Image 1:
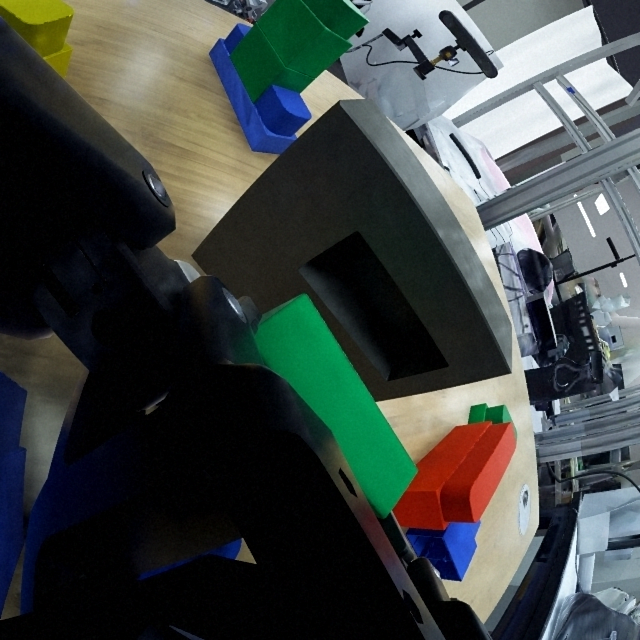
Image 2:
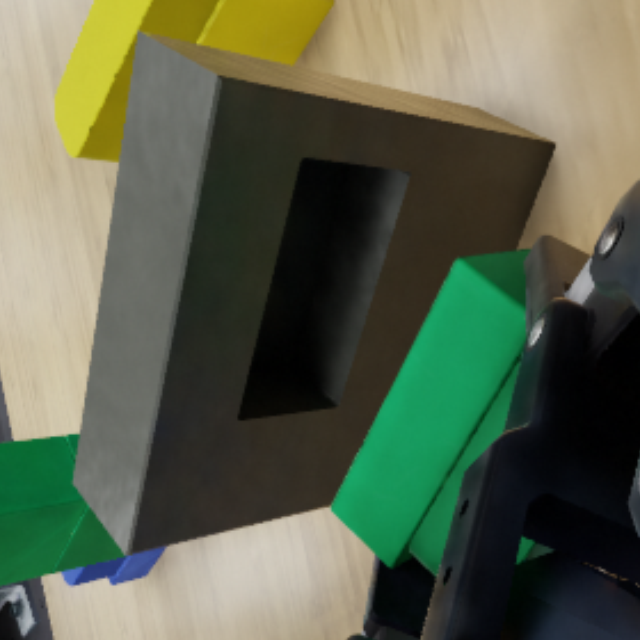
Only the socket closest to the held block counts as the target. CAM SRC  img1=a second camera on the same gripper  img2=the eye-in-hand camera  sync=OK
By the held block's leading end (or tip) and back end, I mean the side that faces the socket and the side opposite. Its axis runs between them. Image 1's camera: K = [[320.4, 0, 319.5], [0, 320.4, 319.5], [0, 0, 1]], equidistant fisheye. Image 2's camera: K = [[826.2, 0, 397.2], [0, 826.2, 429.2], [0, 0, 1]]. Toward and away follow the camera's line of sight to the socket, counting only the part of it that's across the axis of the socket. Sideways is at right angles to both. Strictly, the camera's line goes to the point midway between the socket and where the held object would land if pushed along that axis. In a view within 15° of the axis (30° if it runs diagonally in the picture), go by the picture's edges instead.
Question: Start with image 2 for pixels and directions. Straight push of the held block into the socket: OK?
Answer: No. Swing the held block's back end 3° toward the top of the picture and 13° toward the viewer, pivoting on its leading end. Move the held block 0.6 mm away from the viewer. Then guide it straight in.
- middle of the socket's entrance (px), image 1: (375, 318)
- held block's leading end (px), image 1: (335, 396)
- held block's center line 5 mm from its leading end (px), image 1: (324, 407)
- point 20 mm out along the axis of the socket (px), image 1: (356, 353)
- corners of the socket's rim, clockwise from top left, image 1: (296, 268), (357, 230), (449, 366), (386, 381)
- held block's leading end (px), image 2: (431, 382)
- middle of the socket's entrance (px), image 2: (322, 298)
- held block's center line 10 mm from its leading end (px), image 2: (466, 412)
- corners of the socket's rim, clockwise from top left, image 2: (301, 157), (411, 171), (338, 407), (236, 421)
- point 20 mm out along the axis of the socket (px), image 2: (375, 338)
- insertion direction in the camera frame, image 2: [-0.64, -0.53, 0.56]
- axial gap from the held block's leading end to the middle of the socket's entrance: 39.5 mm
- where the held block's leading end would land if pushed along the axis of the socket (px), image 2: (320, 298)
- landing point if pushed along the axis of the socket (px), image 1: (376, 317)
